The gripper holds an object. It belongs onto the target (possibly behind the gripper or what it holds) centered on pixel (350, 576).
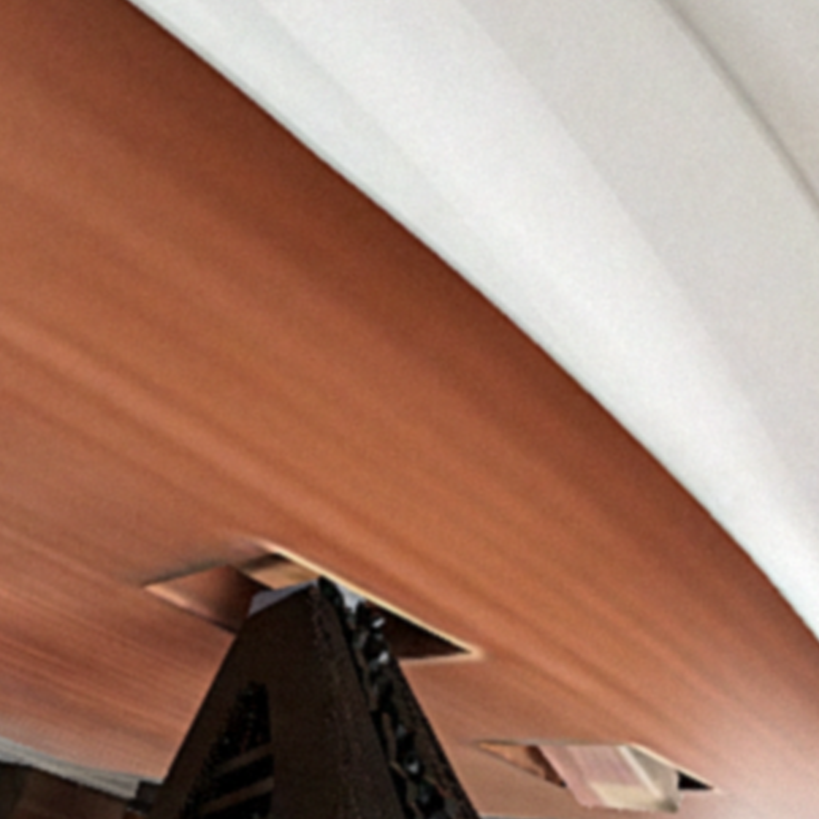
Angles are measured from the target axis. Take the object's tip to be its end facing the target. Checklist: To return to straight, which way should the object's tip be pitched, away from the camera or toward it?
The tip should be pitched 3° toward the camera.
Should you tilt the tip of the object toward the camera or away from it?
toward
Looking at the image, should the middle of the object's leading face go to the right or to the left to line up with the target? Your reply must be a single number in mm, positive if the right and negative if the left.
5
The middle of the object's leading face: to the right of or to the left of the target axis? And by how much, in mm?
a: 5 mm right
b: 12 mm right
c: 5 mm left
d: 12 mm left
c
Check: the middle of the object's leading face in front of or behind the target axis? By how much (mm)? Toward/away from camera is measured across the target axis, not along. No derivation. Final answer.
0 mm
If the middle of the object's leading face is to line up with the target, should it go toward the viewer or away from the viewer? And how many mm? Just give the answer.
0 mm
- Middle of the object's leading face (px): [311, 591]
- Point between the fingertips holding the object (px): [306, 609]
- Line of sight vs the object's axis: 68°
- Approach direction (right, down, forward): [0.25, -0.91, 0.32]
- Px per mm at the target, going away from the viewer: 2.6
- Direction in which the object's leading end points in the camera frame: [0.23, -0.90, 0.36]
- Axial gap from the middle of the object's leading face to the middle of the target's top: 4 mm
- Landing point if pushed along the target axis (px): [317, 566]
